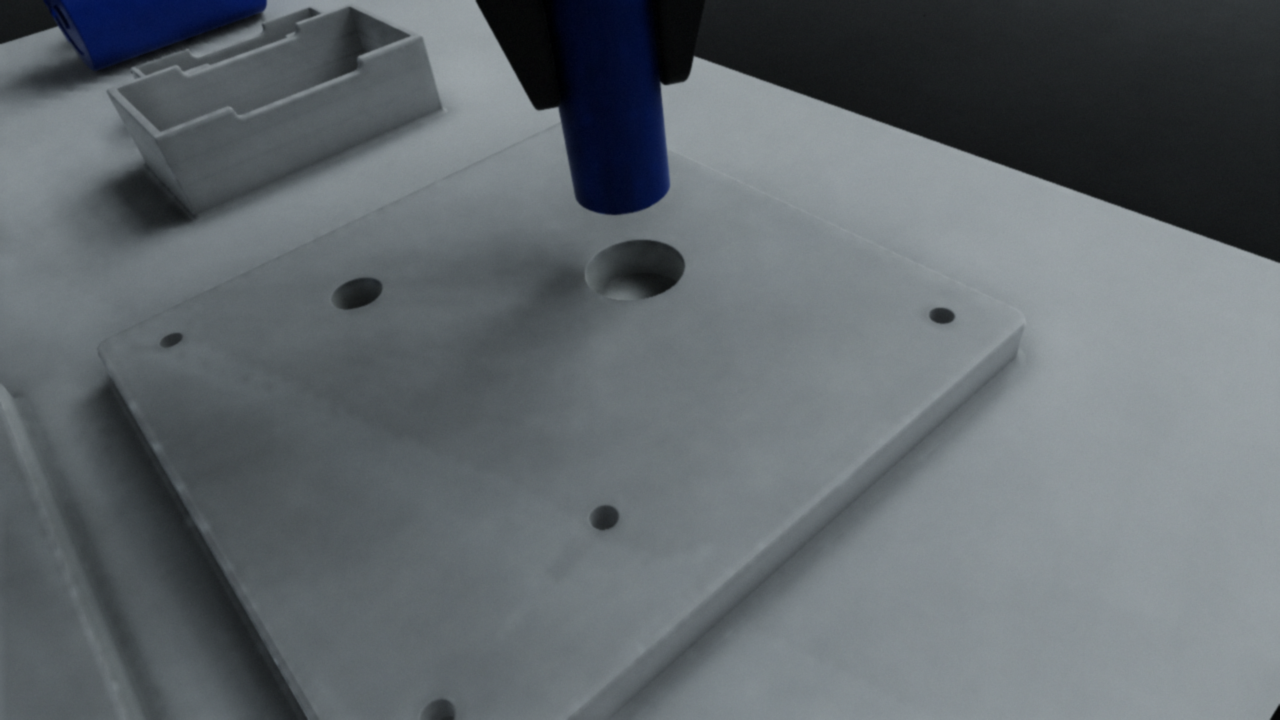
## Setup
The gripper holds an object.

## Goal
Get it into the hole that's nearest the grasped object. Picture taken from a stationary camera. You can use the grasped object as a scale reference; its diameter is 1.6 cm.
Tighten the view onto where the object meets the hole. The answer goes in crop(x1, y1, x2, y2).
crop(330, 0, 790, 460)
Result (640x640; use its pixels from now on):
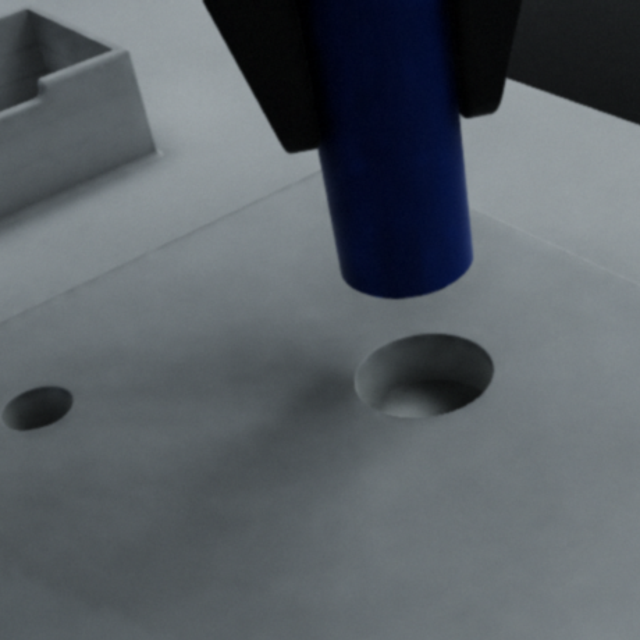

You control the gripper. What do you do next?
Move the object 4.3 mm closer to the camera. Then guide it straight in.

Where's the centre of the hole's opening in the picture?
[423, 373]

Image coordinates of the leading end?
[407, 264]

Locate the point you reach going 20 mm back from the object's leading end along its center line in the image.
[384, 104]

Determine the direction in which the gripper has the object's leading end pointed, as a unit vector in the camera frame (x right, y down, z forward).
[0.11, 0.74, 0.66]

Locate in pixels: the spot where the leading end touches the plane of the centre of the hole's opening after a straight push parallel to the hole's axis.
[419, 353]
